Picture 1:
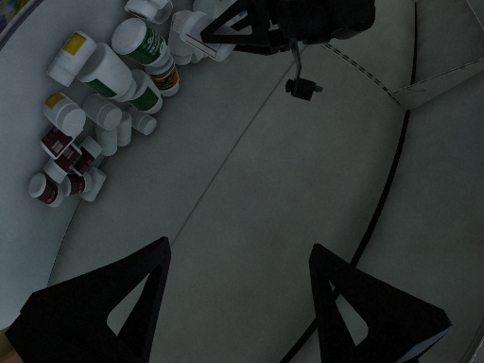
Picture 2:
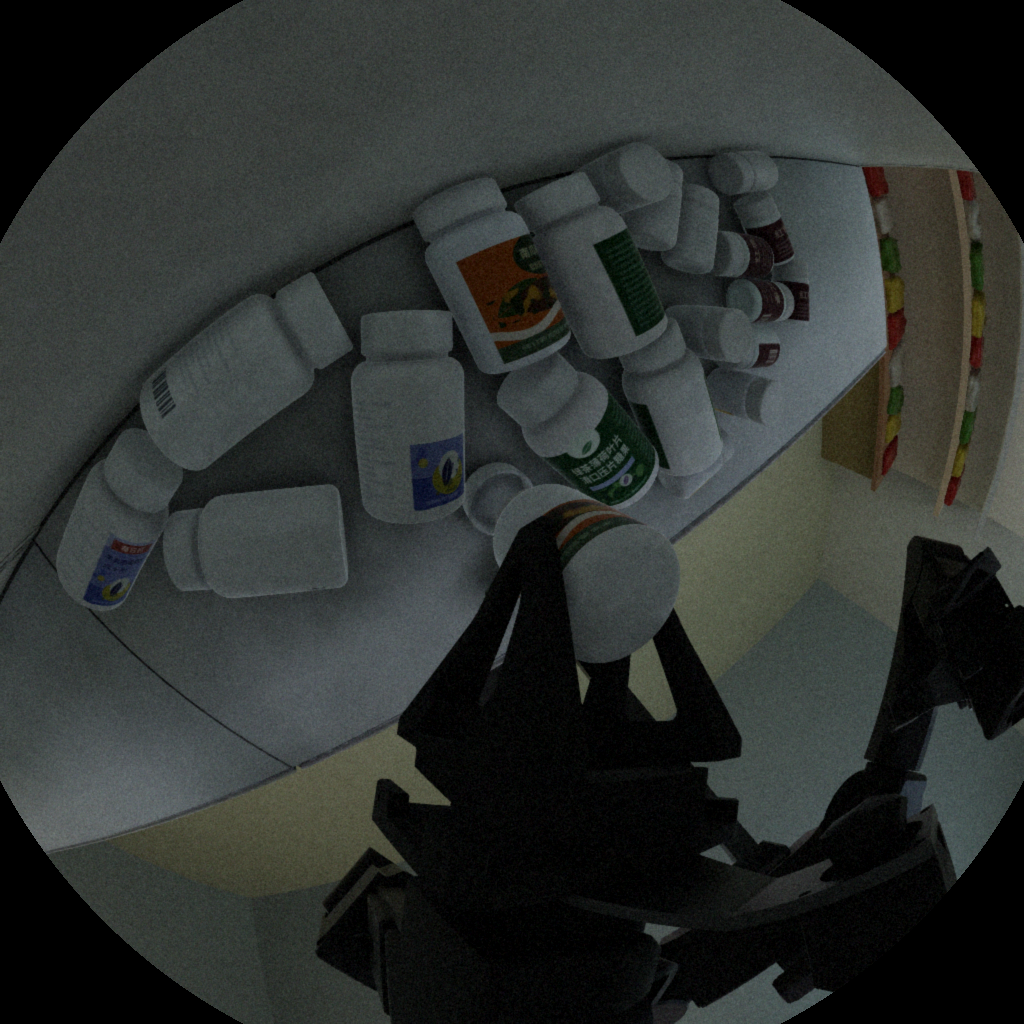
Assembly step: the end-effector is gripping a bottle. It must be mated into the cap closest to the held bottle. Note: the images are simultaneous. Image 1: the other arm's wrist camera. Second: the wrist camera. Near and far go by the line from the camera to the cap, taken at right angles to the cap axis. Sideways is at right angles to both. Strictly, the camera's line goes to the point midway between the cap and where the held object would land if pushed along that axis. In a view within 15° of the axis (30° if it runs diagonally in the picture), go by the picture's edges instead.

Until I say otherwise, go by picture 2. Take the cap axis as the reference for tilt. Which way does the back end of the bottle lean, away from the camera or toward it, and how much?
Toward the camera, 8 degrees.
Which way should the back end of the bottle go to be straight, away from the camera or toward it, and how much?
Away from the camera, 8 degrees.
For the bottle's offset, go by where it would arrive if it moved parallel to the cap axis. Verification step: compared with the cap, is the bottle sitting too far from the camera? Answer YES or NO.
NO
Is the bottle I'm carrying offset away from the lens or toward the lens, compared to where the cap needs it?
It's offset toward the lens.
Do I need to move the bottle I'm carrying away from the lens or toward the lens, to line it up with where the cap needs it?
I need to move it away from the lens.
